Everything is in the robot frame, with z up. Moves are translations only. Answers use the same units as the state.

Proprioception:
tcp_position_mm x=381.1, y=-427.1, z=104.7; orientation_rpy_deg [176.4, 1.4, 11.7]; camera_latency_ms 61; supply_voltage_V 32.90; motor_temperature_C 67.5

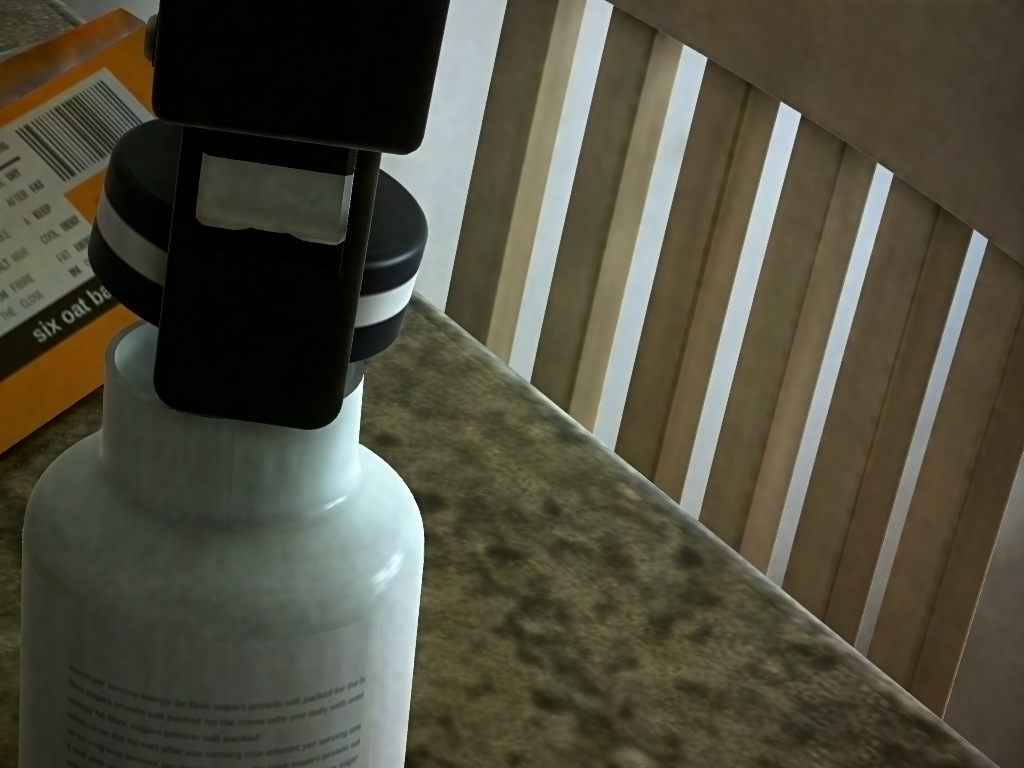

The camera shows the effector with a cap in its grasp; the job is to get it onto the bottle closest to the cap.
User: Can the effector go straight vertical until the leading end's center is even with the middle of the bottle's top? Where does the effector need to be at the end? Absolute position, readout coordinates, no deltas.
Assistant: x=381.1, y=-427.1, z=98.1
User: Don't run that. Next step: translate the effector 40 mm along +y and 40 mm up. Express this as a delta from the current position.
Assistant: x=0.0, y=40.0, z=40.0
